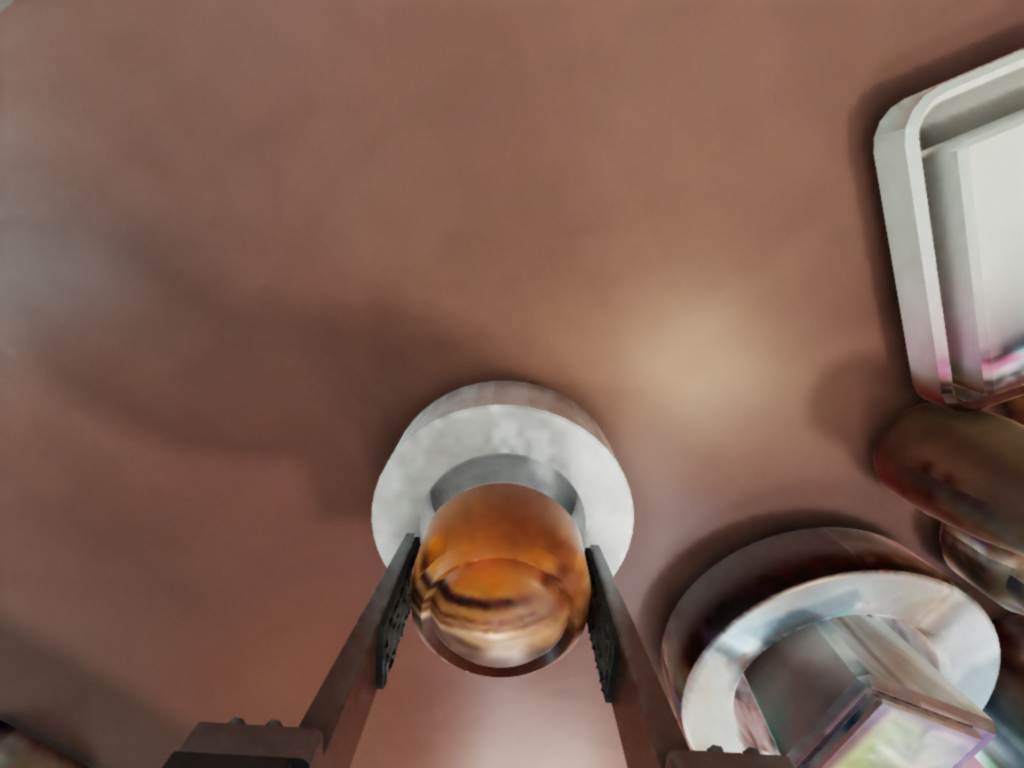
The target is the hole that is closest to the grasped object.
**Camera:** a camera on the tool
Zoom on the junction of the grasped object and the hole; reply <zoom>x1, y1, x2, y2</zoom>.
<zoom>370, 400, 640, 670</zoom>
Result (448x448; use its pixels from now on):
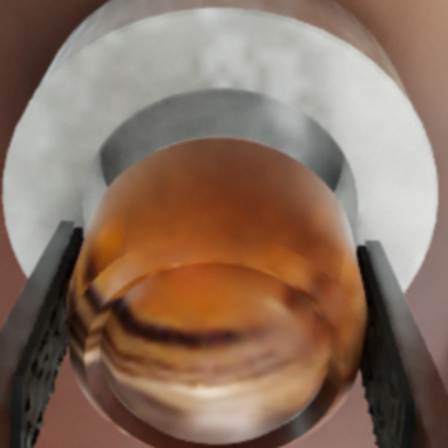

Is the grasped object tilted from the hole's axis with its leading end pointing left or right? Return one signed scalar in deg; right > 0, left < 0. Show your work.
Leading end at (220, 240)
30 mm back along its center line: (215, 332)
If it were straight, that would be at (218, 331)
The difference has a component of 2.3 px left
At about 4.52 px/mm, that's 2.3 / 4.52 = 0.5 mm
Its back end leans asin(0.5 / 30) = 1° that way, so its leading end points right
=> 1

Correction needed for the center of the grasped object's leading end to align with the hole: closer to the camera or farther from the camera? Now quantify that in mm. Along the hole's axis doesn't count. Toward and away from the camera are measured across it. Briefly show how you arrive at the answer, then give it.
Leading end at (220, 240), hole at (220, 211)
Gap along the axis ≈ 3.4 mm
Pushed straight in, it lands at (220, 231)
Its miss has a component of 19.9 px farther from the camera
Scale that way ≈ 3.18 px/mm
Offset = 19.9 / 3.18 = 6.3 mm
=> 6.3 mm closer

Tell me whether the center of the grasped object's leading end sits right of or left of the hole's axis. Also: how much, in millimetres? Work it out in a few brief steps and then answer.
Leading end at (220, 240), hole at (220, 211)
Gap along the axis ≈ 3.4 mm
Pushed straight in, it lands at (220, 231)
Its miss has a component of 0.5 px right
Scale that way ≈ 3.77 px/mm
Offset = 0.5 / 3.77 = 0.1 mm
=> 0.1 mm right

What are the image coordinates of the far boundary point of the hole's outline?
(217, 321)

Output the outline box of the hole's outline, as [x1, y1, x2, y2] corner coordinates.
[82, 88, 357, 321]

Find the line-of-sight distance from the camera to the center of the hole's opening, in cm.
19.6 cm

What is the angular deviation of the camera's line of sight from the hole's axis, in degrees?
37

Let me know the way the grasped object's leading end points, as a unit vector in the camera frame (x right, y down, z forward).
[0.01, -0.32, 0.95]

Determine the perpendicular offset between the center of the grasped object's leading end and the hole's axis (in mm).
6.3
